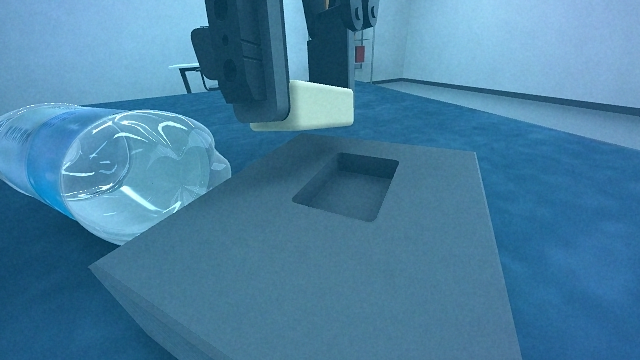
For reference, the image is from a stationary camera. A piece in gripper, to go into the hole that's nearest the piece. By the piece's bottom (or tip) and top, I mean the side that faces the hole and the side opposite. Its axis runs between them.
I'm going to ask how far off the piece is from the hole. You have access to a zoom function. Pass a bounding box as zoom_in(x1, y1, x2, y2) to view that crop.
zoom_in(190, 10, 450, 270)
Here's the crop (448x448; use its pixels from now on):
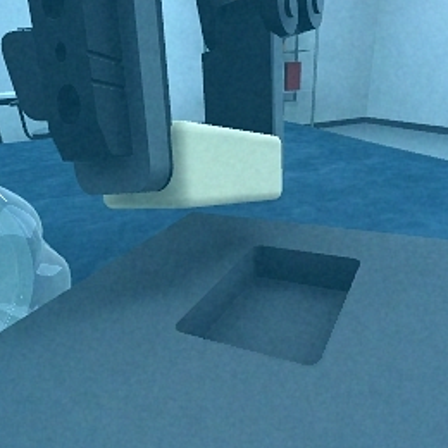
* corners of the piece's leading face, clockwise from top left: (101, 209), (209, 200), (283, 199), (185, 208)
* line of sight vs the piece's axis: 88°

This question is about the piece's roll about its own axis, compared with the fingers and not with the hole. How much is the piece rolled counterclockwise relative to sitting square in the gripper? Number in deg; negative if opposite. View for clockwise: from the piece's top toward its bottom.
-1

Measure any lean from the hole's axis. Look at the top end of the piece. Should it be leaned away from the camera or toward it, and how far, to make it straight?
Toward the camera, 15 degrees

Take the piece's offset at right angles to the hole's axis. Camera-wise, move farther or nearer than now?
Nearer
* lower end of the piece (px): (200, 203)

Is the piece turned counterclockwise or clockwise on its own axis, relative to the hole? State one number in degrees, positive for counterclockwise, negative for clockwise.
-9
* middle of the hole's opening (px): (278, 290)
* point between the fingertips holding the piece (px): (195, 165)
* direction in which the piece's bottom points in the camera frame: [0.04, 0.96, 0.26]
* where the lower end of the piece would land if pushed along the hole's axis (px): (204, 249)
